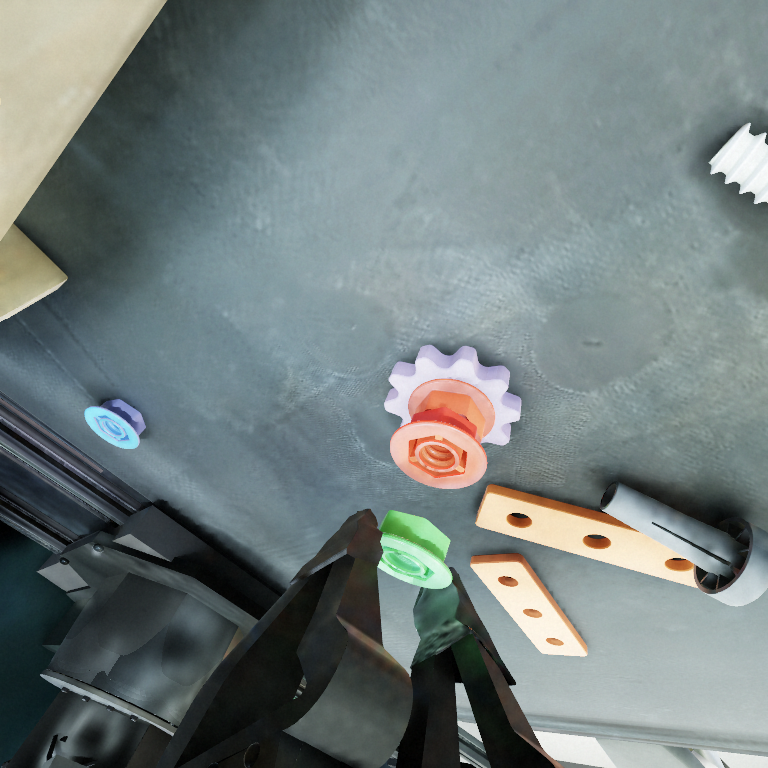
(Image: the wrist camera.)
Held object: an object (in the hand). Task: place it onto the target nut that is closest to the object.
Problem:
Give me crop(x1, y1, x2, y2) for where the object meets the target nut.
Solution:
crop(340, 360, 550, 570)
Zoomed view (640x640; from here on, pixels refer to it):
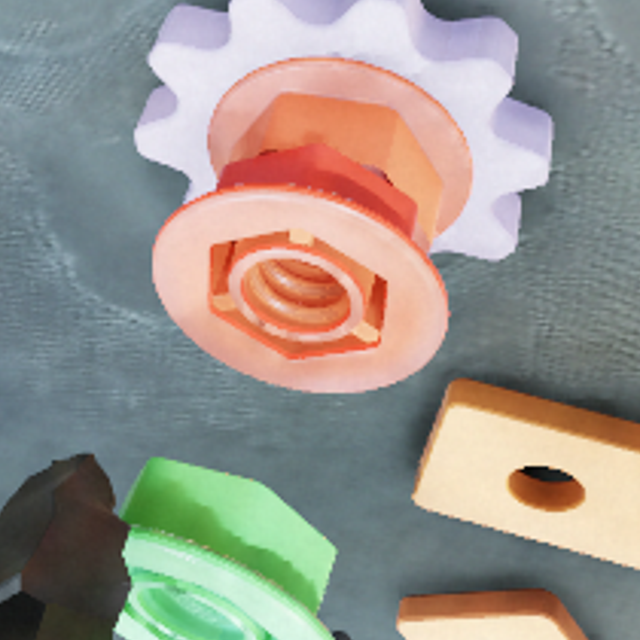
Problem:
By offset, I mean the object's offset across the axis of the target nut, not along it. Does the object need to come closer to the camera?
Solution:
Yes.
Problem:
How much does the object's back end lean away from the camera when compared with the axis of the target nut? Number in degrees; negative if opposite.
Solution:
+7
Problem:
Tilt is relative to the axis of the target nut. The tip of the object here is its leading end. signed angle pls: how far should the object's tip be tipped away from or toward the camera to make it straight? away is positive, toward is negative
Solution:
+7°
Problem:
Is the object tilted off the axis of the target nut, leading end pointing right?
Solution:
yes
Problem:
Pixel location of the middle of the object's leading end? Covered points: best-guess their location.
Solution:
(228, 520)
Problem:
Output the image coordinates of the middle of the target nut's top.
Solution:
(294, 301)
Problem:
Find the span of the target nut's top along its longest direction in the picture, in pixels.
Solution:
304 px
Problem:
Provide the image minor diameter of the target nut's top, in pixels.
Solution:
191 px
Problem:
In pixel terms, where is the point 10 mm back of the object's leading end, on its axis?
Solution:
(198, 599)
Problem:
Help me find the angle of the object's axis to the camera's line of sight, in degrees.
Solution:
67 deg
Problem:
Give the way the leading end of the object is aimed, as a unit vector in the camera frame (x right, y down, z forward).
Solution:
[0.39, -0.69, 0.61]
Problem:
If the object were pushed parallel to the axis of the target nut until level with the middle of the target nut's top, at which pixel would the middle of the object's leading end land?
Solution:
(260, 405)
